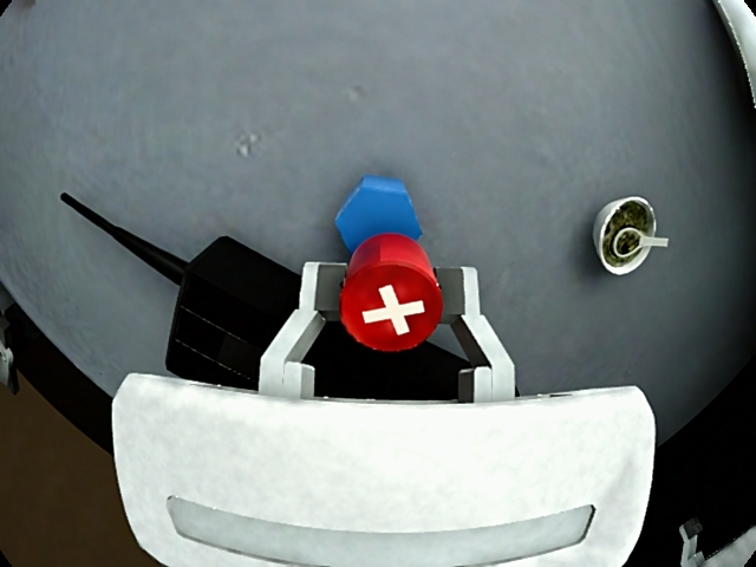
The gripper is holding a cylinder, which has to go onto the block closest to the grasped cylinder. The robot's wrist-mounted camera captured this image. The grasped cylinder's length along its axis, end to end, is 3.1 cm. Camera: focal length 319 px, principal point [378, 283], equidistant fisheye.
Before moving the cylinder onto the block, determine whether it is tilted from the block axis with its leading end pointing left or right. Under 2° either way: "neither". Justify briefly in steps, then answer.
Leading end at [389, 271]
30 mm back along its center line: [391, 309]
If it were straight, that would be at [393, 315]
The difference has a component of 2.2 px left
At about 3.37 px/mm, that's 2.2 / 3.37 = 0.7 mm
Its tail end leans asin(0.7 / 30) = 1° that way, so its leading end points right
So: neither
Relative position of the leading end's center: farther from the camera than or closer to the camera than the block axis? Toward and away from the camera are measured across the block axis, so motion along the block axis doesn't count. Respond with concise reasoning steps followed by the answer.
Leading end at [389, 271], block at [379, 228]
Gap along the axis ≈ 2.9 mm
Pushed straight on, it lands at [389, 268]
Its miss has a component of 41.3 px farther from the camera
Scale that way ≈ 2.45 px/mm
Offset = 41.3 / 2.45 = 16.9 mm
So: farther
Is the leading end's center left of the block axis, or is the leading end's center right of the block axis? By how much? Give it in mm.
right, 2.8 mm
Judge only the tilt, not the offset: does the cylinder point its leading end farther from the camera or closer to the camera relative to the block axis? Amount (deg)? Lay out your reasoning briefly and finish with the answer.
If it were straight, the cylinder would be seen about 26° from end-on
It's seen about 22° from end-on
Its tail end leans 26 - 22 = 4° closer to the camera, so its leading end points farther from the camera
So: farther, 4°
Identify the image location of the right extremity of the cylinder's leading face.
[430, 269]
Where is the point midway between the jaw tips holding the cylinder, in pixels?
[390, 266]
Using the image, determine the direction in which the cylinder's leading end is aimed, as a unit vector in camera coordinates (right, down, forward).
[0.02, -0.40, 0.91]
